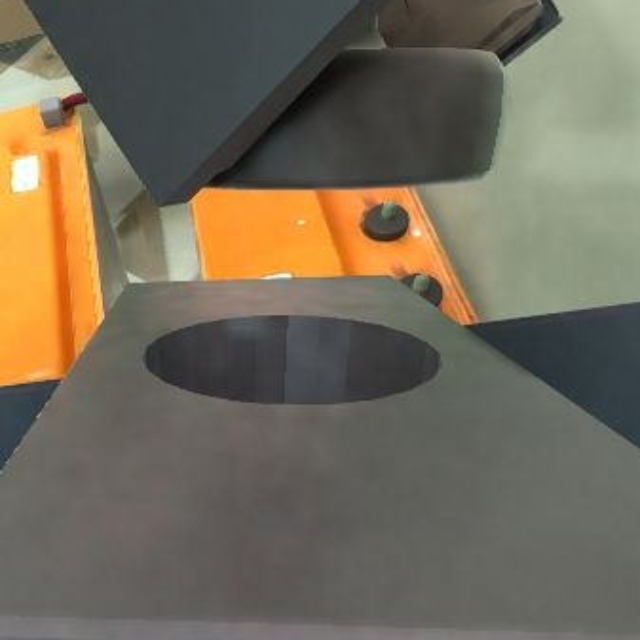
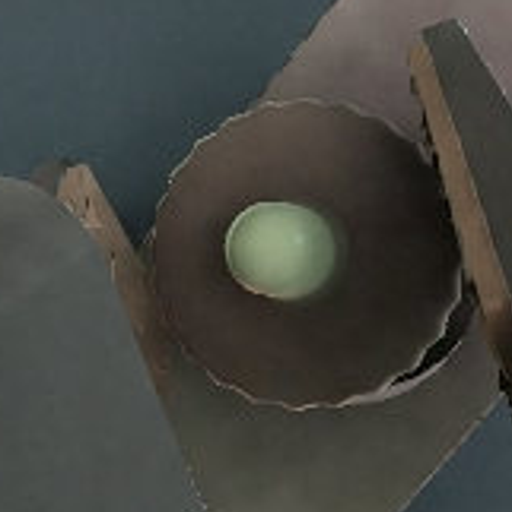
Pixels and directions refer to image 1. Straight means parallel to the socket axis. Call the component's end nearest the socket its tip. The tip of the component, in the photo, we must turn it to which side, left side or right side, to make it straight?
right
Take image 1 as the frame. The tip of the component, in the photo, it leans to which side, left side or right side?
left
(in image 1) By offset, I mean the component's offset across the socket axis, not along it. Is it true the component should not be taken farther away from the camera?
No
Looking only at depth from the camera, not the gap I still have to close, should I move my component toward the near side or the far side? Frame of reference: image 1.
Toward the far side.
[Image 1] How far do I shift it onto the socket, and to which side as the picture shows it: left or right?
2 mm to the left
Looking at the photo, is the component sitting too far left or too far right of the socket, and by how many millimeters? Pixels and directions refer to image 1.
Too far right, 2 mm
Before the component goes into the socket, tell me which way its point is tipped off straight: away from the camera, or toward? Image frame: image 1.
Away
